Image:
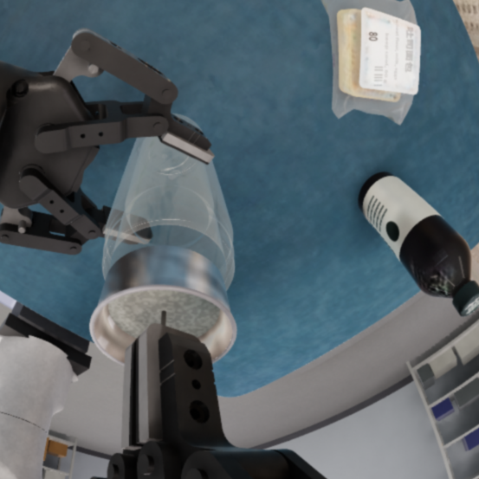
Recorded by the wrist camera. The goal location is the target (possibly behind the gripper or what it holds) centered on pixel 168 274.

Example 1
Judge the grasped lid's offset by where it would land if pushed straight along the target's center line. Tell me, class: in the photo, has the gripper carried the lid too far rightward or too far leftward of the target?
It has carried it too far leftward.
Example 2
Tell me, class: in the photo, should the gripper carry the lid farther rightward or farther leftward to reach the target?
It should carry it farther rightward.
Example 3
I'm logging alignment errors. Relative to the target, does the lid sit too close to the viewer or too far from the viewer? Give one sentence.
It sits too close to the viewer.
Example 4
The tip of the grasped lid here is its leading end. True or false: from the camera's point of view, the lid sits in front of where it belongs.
True
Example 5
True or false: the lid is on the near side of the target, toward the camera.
True
